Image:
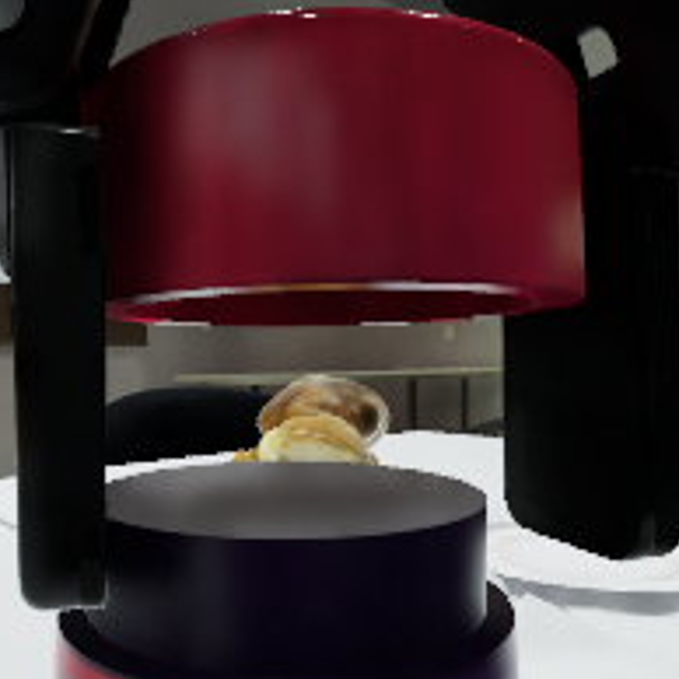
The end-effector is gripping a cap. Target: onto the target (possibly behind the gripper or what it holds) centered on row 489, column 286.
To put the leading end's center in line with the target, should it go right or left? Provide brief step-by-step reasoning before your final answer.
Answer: Leading end at (328, 311), target at (286, 489)
Gap along the axis ≈ 19.1 mm
Pushed straight on, it lands at (328, 491)
Its miss has a component of 42.2 px right
Scale that way ≈ 9.29 px/mm
Offset = 42.2 / 9.29 = 4.5 mm
Final answer: left

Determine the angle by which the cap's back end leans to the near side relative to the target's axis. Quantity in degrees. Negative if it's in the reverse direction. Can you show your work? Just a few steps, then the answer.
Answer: If it were straight, the cap would be seen about 93° from end-on
It's seen about 95° from end-on
Its back end leans 95 - 93 = 2° to the far side, so its leading end points to the near side
Final answer: -2

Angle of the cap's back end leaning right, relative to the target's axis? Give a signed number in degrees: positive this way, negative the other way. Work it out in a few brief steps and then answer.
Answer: Leading end at (328, 311)
20 mm back along its center line: (325, 124)
If it were straight, that would be at (329, 122)
The difference has a component of 3.3 px left
At about 9.43 px/mm, that's 3.3 / 9.43 = 0.3 mm
Its back end leans asin(0.3 / 20) = 1° that way, so its leading end points right
Final answer: -1
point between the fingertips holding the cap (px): (352, 586)
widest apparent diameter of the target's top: 399 px
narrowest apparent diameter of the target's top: 78 px
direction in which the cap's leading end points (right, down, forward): [0.02, 1.00, -0.01]
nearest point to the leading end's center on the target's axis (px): (286, 312)
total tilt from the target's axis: 2°
